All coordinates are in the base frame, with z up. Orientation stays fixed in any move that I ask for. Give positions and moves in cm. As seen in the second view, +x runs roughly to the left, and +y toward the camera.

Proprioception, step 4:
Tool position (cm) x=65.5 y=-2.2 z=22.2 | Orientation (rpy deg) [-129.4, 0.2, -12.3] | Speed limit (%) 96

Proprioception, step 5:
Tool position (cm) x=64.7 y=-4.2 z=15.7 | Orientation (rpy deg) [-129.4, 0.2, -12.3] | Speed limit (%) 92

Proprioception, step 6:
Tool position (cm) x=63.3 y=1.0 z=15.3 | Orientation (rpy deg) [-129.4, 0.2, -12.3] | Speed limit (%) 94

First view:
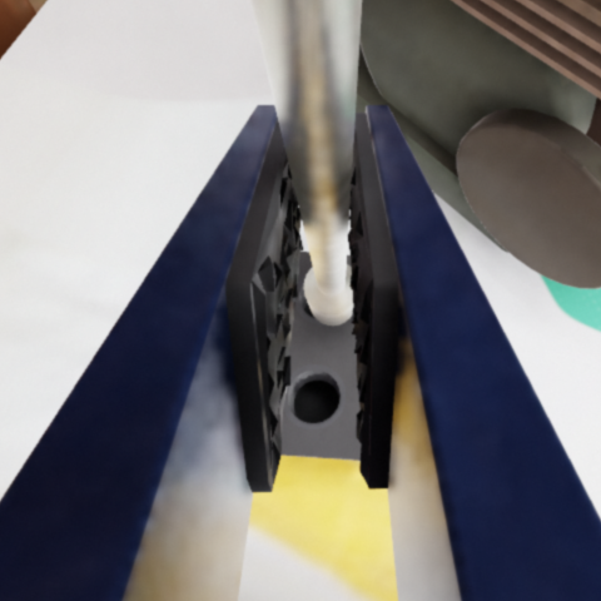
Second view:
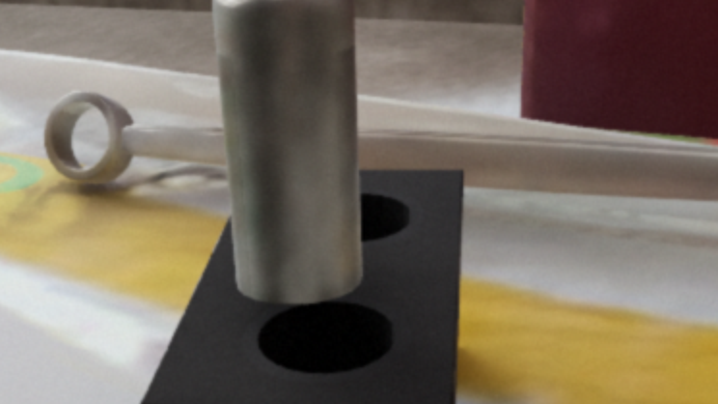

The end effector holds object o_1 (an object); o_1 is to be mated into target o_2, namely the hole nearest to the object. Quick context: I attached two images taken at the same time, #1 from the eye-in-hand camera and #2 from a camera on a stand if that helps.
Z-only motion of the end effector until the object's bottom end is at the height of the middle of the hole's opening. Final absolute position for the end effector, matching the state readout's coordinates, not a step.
x=63.3 y=1.0 z=14.7

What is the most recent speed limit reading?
94%

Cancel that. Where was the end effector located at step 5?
x=64.7 y=-4.2 z=15.7

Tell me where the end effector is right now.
x=63.3 y=1.0 z=15.3
